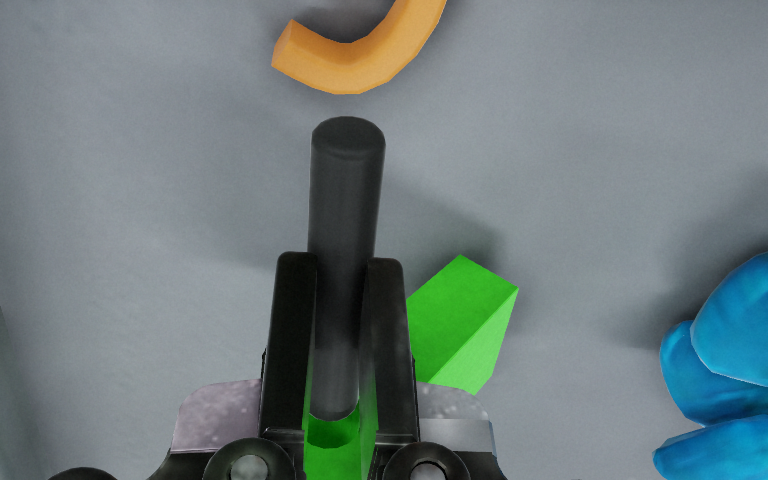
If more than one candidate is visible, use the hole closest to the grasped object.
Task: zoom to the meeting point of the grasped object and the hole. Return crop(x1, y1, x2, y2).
crop(240, 210, 510, 480)
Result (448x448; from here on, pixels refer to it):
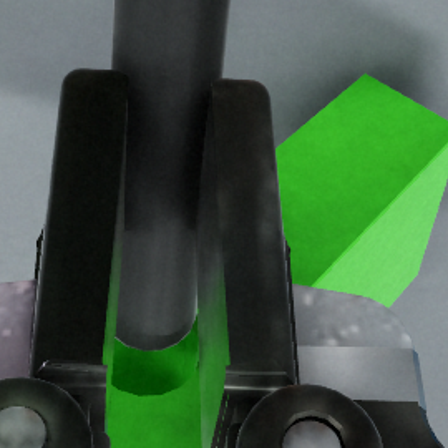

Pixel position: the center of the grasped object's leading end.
(149, 319)

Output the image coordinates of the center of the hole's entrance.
(146, 349)

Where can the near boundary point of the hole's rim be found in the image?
(142, 396)

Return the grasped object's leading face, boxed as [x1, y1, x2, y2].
[104, 283, 194, 357]

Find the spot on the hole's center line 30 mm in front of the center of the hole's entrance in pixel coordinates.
(161, 191)

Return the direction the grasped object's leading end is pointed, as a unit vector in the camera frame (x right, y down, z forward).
[-0.09, 0.76, 0.64]

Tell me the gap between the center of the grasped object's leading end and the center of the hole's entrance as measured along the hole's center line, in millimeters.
3

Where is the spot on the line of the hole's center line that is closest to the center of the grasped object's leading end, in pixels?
(148, 333)

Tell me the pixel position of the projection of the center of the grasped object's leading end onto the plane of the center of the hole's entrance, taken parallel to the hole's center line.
(147, 335)

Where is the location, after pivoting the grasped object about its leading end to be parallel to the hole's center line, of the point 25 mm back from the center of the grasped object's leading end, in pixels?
(162, 187)

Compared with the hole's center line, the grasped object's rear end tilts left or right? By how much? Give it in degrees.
1 degree left

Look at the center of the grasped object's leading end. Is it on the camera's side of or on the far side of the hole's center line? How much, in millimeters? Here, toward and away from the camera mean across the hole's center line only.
2 mm to the far side

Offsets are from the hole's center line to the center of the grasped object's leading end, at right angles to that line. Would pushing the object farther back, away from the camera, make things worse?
Yes
